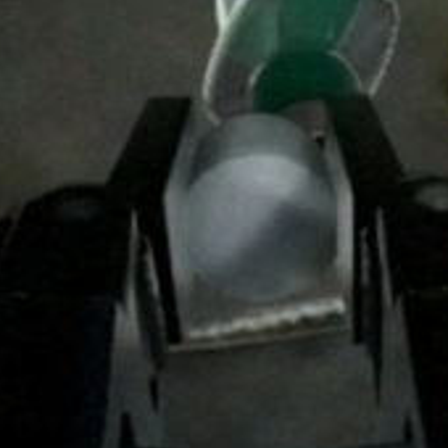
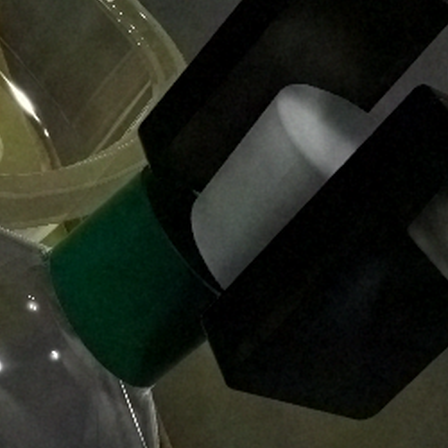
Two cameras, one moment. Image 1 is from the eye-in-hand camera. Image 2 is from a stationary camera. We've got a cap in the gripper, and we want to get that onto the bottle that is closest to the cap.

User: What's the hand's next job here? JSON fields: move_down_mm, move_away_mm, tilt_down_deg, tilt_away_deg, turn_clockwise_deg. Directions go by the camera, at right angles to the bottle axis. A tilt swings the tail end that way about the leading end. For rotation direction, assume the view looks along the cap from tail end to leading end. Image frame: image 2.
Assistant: {"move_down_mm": -8.5, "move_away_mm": 4.5, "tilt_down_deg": 9, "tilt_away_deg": 12, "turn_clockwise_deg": 0}
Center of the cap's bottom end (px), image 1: [257, 181]
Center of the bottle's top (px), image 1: [313, 146]
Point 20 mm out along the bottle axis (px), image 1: [326, 223]
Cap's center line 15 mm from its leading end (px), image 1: [259, 220]
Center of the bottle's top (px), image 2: [197, 232]
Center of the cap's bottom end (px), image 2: [273, 268]
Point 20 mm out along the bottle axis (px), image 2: [315, 131]
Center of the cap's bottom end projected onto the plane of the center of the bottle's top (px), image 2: [232, 301]
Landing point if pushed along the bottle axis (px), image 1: [256, 158]
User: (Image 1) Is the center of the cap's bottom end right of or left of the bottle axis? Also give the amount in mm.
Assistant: Left, 10 mm
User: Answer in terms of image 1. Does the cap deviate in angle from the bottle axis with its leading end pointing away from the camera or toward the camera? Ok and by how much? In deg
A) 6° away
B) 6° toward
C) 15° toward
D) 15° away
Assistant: D
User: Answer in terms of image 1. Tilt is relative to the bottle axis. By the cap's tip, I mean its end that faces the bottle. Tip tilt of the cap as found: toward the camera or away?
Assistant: As found, the tip is tilted 15° away from the camera.
